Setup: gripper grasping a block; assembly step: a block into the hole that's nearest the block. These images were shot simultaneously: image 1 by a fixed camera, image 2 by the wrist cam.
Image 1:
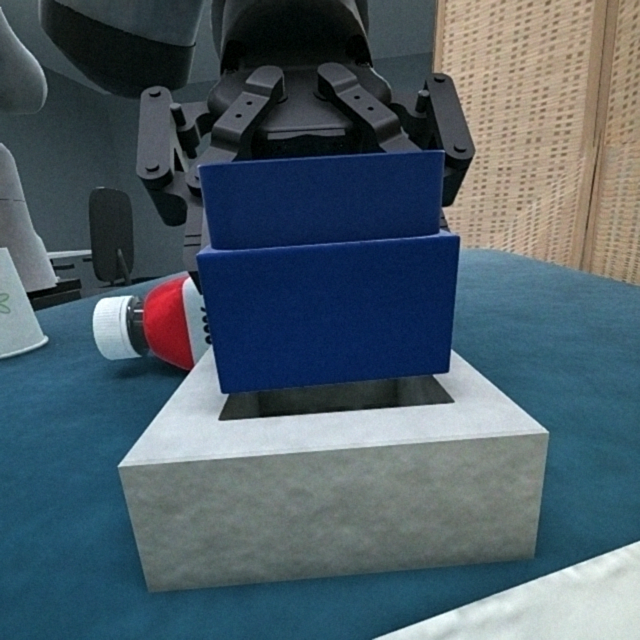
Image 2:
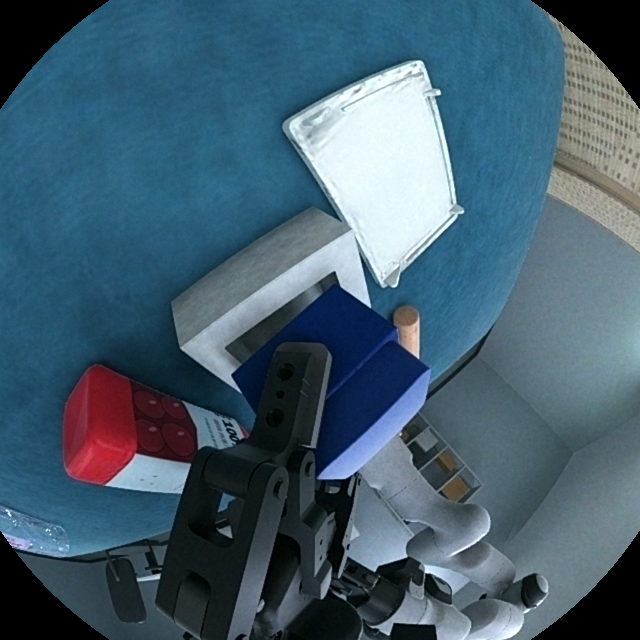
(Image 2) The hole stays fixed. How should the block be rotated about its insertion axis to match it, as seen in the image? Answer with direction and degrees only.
clockwise 2 degrees

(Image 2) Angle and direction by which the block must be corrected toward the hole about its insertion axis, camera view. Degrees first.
2° clockwise

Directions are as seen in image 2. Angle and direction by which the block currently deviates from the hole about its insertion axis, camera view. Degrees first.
2° counterclockwise

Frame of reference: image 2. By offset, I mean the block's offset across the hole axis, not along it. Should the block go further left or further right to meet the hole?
right

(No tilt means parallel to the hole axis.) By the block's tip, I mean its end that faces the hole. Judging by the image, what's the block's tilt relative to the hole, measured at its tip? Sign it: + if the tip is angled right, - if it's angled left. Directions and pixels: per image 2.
-7°

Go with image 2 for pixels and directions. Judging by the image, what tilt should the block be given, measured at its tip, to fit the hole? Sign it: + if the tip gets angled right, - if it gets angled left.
7°
